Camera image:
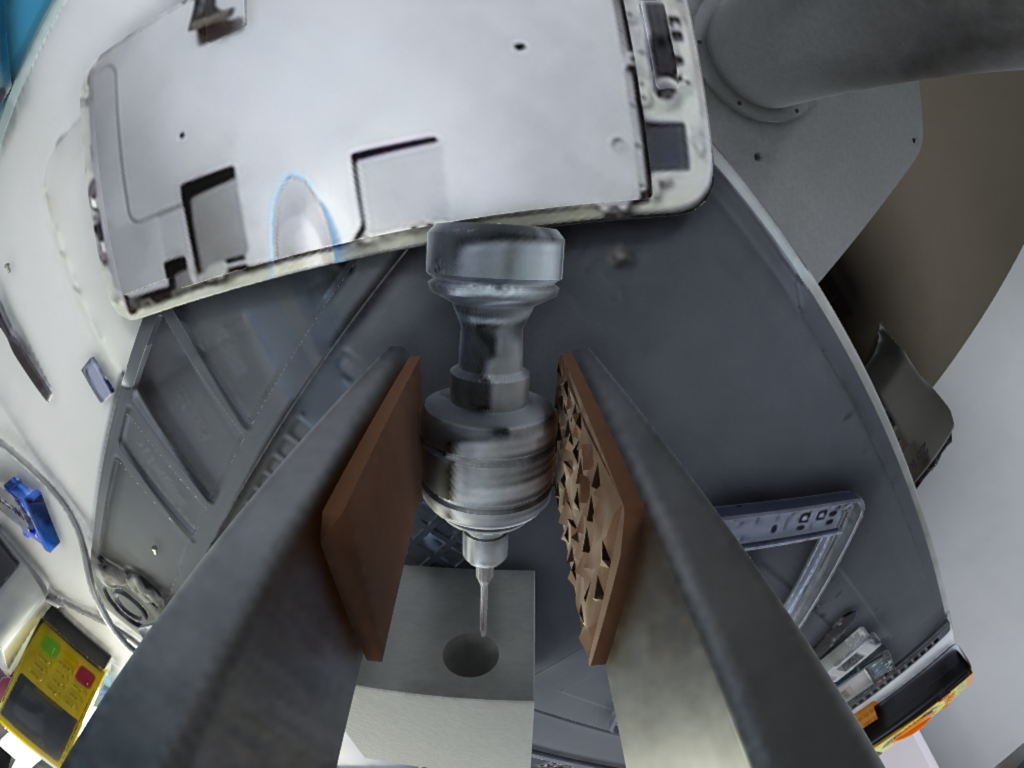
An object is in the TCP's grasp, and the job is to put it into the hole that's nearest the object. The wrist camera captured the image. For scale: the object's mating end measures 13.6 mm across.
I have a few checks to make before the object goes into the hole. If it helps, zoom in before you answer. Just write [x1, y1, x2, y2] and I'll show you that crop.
[320, 440, 600, 720]
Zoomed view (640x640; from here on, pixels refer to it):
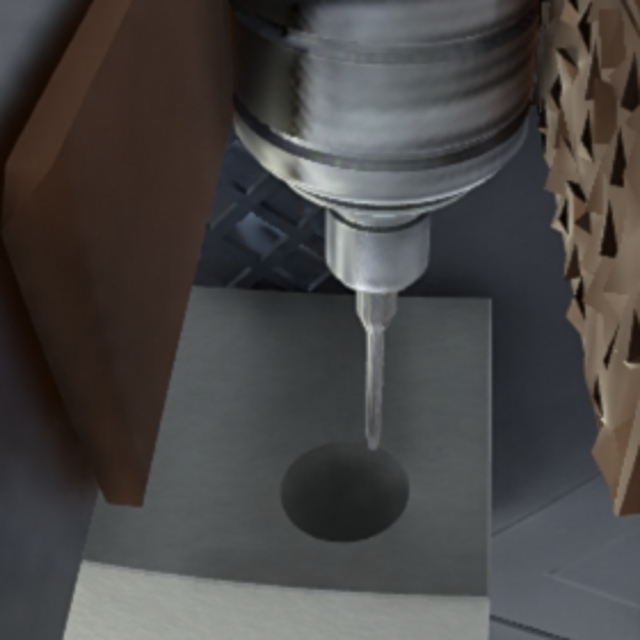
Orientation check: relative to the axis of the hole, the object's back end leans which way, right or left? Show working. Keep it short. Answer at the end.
Leading end at (372, 448)
50 mm back along its center line: (384, 45)
If it were straight, that would be at (340, 71)
The difference has a component of 47.5 px right
At about 12.45 px/mm, that's 47.5 / 12.45 = 3.8 mm
Its back end leans asin(3.8 / 50) = 4° that way, so its leading end points left
Answer: right
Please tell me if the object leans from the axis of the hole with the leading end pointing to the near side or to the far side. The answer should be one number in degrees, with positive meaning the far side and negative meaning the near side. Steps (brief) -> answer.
If it were straight, the object would be seen about 36° from end-on
It's seen about 40° from end-on
Its back end leans 40 - 36 = 4° to the far side, so its leading end points to the near side
Answer: -4
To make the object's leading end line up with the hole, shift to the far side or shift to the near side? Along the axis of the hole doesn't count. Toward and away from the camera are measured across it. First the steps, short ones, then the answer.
Leading end at (372, 448), hole at (344, 490)
Gap along the axis ≈ 6.3 mm
Pushed straight in, it lands at (375, 479)
Its miss has a component of 8.1 px to the far side
Scale that way ≈ 7.09 px/mm
Offset = 8.1 / 7.09 = 1.1 mm
Answer: near side
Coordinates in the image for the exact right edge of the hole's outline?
(409, 483)
